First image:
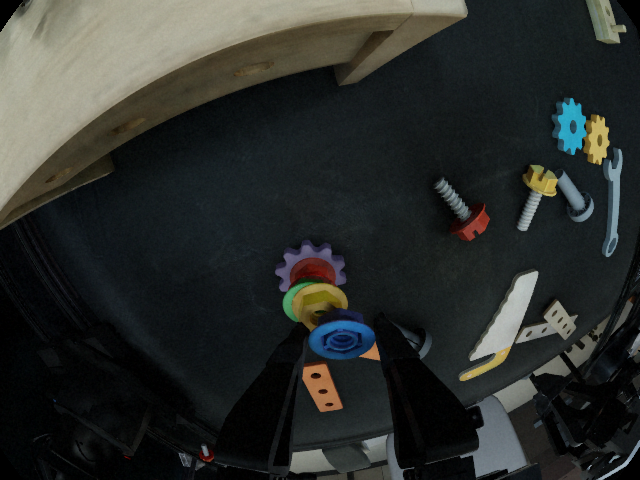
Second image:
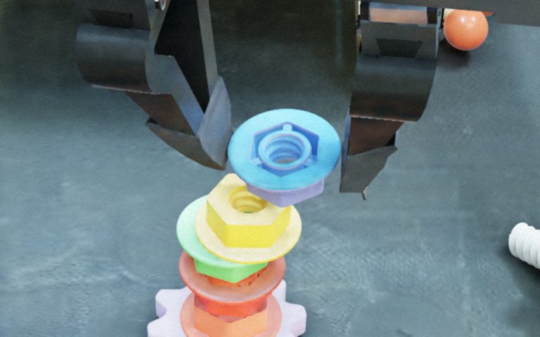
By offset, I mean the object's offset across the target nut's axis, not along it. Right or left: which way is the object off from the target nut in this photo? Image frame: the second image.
It's off to the right.

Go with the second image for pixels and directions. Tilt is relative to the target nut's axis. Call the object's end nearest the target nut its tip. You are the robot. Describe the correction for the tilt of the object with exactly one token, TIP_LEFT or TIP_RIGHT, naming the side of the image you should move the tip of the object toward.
TIP_LEFT

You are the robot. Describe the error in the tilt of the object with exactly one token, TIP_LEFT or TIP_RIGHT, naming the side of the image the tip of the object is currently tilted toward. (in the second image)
TIP_RIGHT

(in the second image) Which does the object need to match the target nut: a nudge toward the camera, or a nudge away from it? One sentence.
It needs a nudge toward the camera.

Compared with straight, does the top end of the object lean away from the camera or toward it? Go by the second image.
toward

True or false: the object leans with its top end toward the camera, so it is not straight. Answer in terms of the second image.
True
